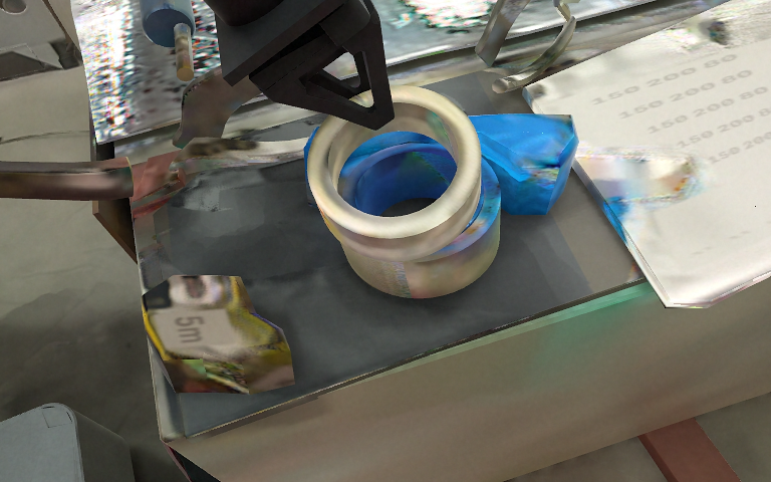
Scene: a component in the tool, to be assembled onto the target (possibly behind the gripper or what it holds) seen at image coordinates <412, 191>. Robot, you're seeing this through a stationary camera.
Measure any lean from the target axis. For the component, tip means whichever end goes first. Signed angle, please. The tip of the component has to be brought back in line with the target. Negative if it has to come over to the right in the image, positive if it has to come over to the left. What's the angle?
4°

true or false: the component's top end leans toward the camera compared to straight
true

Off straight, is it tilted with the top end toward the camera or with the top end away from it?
Top toward

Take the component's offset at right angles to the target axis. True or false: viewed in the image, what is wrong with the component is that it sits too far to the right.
False

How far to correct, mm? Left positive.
-8.8 mm

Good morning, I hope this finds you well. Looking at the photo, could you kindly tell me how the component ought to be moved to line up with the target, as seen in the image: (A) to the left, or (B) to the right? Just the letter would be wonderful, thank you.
B

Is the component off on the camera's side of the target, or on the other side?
the camera's side

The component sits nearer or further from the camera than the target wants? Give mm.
Nearer, 11.1 mm.

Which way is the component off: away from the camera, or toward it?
toward
